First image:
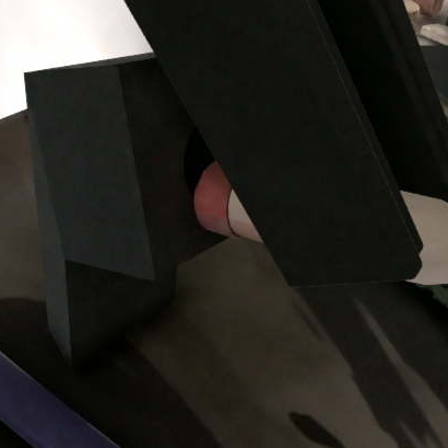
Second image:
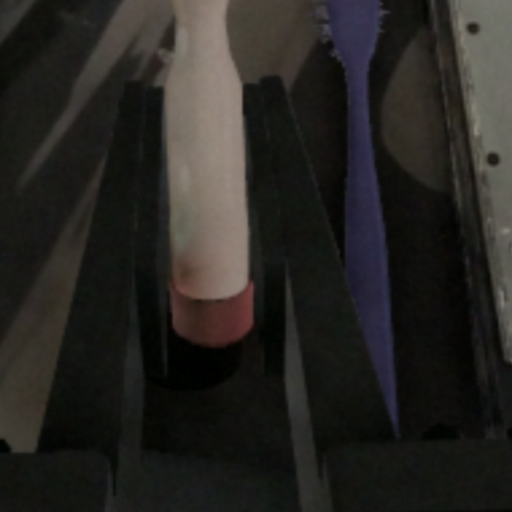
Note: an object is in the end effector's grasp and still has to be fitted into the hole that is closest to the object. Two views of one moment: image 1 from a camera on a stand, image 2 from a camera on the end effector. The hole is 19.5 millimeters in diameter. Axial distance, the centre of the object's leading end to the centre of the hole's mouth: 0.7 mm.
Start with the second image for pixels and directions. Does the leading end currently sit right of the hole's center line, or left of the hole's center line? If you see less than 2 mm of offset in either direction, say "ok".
right
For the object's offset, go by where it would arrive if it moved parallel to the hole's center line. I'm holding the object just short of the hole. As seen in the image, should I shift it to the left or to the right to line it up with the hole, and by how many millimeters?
To the left, 4.5 mm
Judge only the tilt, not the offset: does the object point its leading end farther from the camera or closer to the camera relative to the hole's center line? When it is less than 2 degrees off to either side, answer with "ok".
closer
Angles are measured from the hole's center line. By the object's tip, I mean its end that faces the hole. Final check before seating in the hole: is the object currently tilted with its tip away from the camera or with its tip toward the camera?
It is tilted with its tip 7° toward the camera.
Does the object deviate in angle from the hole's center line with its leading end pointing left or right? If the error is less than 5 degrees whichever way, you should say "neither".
neither
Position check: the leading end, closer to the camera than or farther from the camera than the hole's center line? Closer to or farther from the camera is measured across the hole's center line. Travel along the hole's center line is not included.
farther
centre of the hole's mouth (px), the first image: [216, 162]
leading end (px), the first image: [212, 193]
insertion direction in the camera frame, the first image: [-0.79, -0.07, 0.62]
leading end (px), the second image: [212, 329]
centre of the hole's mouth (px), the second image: [188, 351]
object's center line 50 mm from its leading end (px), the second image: [202, 60]
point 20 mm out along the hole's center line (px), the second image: [186, 247]
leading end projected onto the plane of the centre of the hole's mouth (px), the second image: [213, 332]
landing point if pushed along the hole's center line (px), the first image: [210, 193]
